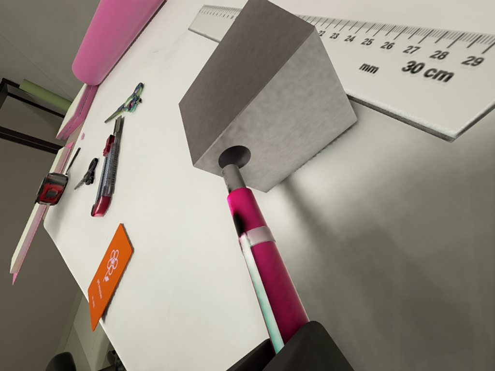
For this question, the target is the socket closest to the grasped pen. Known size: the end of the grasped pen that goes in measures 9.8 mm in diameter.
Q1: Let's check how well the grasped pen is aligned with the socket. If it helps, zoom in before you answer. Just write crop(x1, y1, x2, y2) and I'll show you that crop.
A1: crop(180, 120, 300, 240)
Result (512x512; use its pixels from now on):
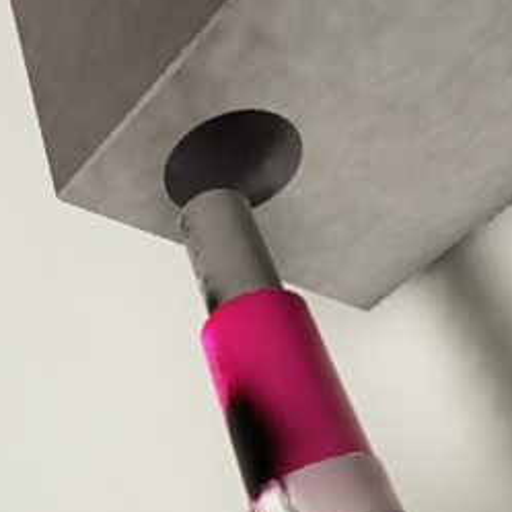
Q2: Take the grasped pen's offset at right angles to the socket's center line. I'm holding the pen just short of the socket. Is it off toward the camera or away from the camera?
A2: It's off away from the camera.
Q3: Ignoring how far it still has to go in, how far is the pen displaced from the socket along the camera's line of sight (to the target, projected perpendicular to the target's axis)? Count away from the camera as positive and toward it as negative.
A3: +5 mm
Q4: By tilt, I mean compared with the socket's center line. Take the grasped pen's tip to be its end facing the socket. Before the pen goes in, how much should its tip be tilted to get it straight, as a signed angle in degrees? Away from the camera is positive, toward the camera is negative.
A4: -2°
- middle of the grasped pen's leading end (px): (212, 212)
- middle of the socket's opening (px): (234, 166)
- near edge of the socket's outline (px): (216, 115)
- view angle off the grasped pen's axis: 48°
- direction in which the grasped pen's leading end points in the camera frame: [-0.32, -0.75, 0.58]
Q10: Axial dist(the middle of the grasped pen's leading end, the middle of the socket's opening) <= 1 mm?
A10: yes
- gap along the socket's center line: 0 mm
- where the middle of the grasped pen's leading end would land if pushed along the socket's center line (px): (212, 211)
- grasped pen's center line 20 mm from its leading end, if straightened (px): (281, 393)
